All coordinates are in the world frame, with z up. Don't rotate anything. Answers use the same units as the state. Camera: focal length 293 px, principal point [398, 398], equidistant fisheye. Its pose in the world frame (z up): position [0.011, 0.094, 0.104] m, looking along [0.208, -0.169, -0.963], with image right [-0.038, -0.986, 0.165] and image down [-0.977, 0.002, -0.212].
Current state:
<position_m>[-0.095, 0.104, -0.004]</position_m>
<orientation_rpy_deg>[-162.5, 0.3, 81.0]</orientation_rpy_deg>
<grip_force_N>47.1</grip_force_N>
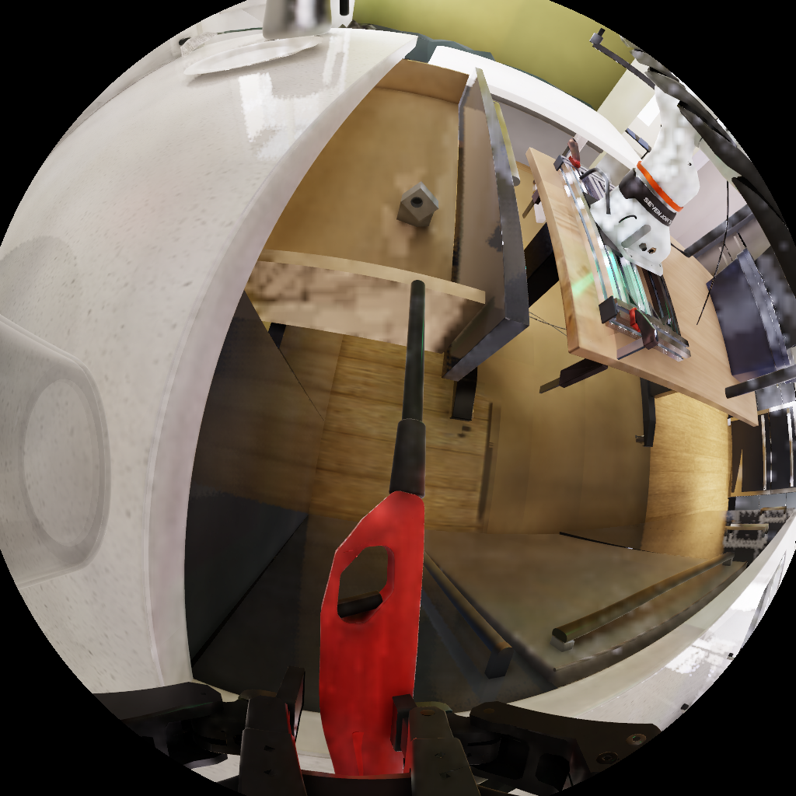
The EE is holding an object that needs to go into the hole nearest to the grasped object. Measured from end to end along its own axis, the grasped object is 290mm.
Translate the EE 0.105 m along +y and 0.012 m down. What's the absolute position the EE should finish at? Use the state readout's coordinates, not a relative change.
[-0.095, 0.209, -0.016]
